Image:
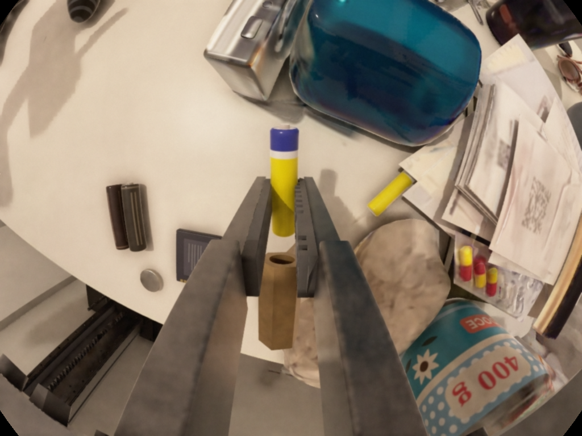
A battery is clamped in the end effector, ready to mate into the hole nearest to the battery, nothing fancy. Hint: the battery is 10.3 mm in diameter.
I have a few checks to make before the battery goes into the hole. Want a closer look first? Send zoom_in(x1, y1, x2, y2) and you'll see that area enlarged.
zoom_in(200, 130, 370, 300)
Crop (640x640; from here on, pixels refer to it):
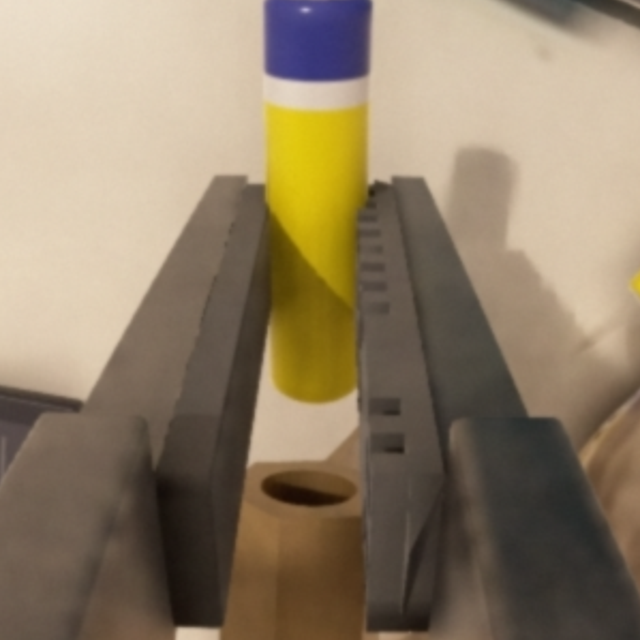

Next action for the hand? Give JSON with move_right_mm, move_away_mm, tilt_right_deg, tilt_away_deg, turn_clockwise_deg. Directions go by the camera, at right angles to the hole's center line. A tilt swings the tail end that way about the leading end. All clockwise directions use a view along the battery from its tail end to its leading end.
{"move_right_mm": -0.2, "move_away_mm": -2.2, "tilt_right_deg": 3, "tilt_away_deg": 17, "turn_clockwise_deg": 0}

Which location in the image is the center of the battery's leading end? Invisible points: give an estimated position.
[316, 383]

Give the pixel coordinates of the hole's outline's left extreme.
[260, 484]

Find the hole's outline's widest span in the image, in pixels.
96 px

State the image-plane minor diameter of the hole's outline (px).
36 px

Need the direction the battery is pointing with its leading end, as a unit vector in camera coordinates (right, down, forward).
[-0.01, 0.87, 0.49]

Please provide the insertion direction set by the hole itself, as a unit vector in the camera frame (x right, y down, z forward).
[-0.06, 0.98, 0.21]

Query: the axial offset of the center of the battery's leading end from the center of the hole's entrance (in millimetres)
12 mm

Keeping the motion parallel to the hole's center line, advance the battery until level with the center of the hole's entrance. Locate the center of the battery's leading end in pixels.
[310, 480]

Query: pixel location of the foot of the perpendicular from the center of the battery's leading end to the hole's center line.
[314, 388]
